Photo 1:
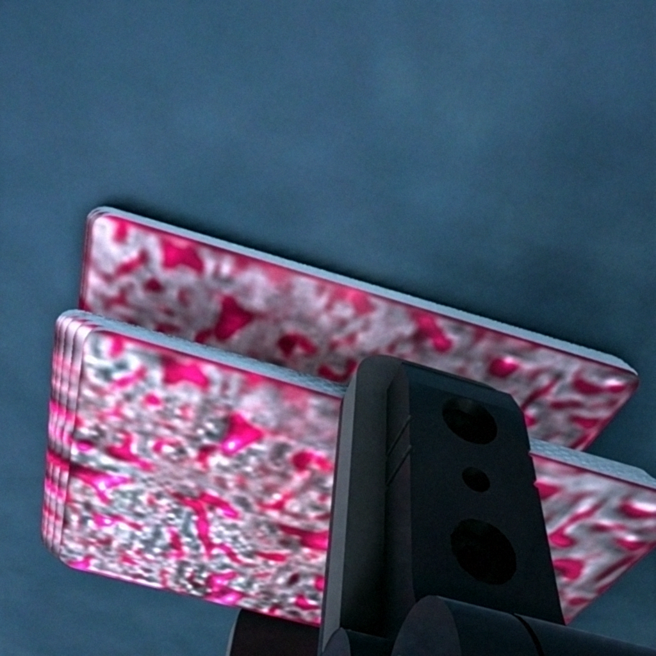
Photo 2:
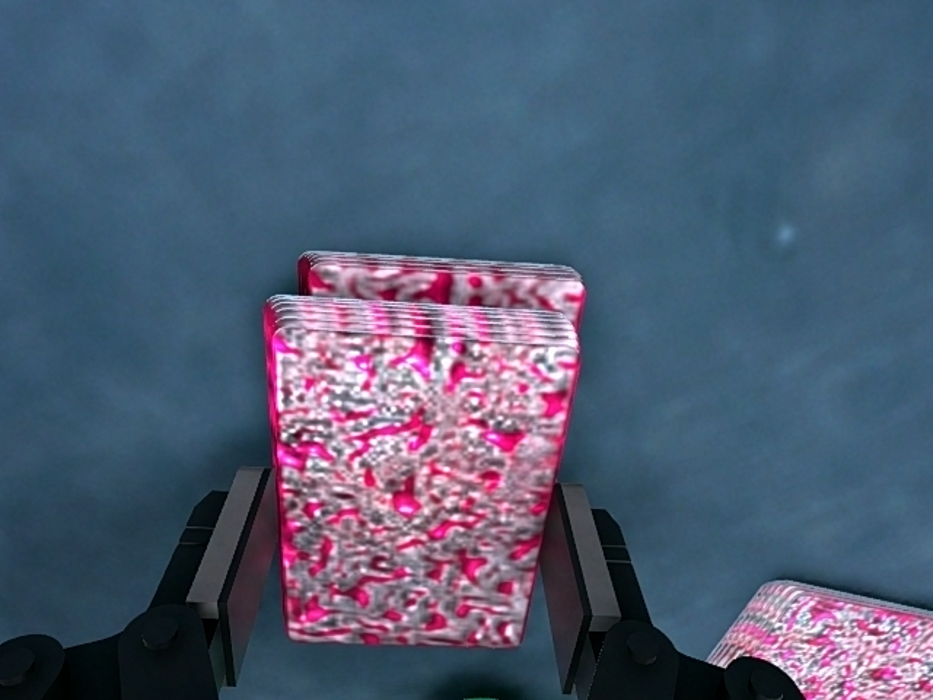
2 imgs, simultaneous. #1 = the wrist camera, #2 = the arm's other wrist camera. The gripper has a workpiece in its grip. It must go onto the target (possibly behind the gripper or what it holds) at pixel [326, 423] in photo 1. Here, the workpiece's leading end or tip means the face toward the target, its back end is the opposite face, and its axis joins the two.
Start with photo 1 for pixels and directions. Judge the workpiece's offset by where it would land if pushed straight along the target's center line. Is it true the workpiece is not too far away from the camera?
No
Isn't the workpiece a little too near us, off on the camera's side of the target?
No
